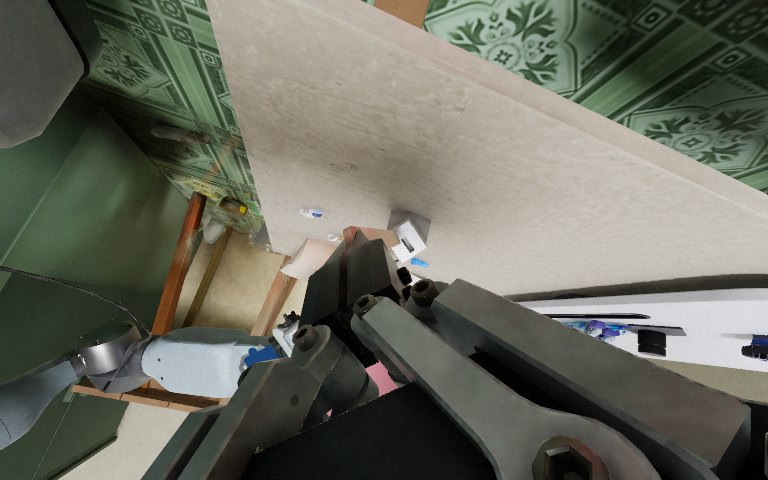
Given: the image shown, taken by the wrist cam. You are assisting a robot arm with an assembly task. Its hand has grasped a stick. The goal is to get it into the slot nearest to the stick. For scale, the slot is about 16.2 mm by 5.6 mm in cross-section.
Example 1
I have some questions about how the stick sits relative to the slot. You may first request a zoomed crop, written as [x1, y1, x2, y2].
[350, 180, 450, 280]
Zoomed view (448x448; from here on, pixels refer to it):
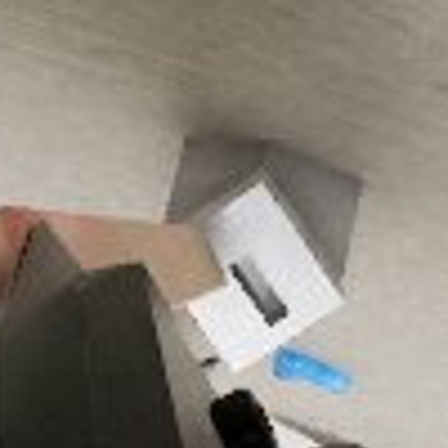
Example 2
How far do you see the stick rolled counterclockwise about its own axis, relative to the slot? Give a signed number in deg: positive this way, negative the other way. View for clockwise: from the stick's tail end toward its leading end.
-7.2
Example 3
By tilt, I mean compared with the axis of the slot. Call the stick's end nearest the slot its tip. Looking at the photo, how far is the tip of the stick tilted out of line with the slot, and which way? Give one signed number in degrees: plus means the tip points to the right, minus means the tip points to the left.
2.4°
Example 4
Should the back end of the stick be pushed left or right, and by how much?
Right, 2.4°
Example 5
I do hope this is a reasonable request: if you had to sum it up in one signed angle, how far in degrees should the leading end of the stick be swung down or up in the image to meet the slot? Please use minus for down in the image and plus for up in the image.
+9.7°
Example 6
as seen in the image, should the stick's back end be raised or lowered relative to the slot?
it should be lowered.
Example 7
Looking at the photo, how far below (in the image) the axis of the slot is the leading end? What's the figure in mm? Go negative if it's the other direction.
-7.2
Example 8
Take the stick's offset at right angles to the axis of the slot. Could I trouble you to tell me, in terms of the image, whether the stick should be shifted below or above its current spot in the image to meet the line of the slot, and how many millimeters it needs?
Below, 7.2 mm
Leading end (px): [208, 258]
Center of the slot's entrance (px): [259, 290]
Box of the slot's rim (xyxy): [227, 252, 291, 328]
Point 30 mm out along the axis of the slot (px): [256, 322]
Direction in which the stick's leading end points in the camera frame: [0.13, -0.02, 0.99]
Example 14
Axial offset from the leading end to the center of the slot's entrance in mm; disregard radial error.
Can't tell exactly when looking along the axis: about 0 to 8 mm. A side view would settle it.
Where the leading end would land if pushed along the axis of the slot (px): [209, 257]
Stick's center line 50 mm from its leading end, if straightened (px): [194, 310]
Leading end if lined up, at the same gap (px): [259, 292]
